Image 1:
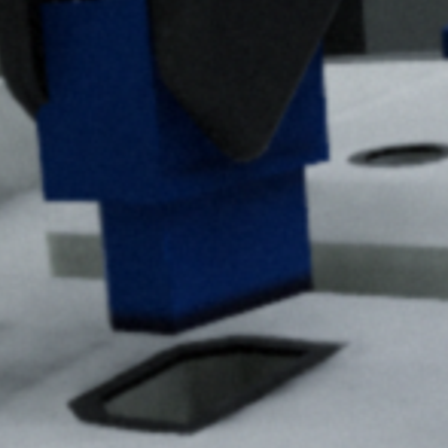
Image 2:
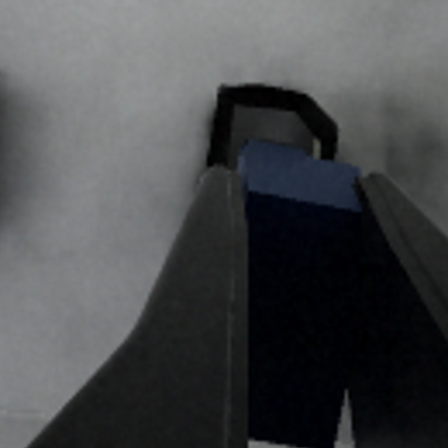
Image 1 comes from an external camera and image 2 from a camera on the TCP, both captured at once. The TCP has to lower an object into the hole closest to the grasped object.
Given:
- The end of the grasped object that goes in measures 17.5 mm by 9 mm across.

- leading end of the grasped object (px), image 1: (199, 308)
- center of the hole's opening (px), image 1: (195, 379)
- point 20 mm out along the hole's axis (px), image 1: (169, 127)
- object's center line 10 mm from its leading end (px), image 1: (189, 182)
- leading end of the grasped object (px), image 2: (272, 226)
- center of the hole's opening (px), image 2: (270, 195)
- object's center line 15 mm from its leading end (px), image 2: (282, 279)
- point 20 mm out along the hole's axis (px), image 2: (279, 245)
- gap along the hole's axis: 5.2 mm
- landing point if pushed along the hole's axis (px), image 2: (270, 213)
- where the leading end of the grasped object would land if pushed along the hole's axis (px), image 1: (205, 372)
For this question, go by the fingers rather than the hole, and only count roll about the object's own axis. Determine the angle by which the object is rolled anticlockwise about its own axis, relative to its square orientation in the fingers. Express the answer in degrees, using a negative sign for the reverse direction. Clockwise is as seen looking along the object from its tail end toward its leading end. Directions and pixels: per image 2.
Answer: -8
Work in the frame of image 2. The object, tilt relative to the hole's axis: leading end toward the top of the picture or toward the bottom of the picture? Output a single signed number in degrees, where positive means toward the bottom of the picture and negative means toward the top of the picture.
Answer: -4
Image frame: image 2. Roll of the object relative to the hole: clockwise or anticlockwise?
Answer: clockwise
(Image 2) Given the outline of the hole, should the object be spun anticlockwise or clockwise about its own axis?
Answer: anticlockwise
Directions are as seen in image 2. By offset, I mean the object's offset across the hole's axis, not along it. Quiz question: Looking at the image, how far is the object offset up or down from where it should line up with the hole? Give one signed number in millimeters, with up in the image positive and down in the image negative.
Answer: -1.9 mm
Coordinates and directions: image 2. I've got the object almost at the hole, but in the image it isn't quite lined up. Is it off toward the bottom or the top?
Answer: bottom
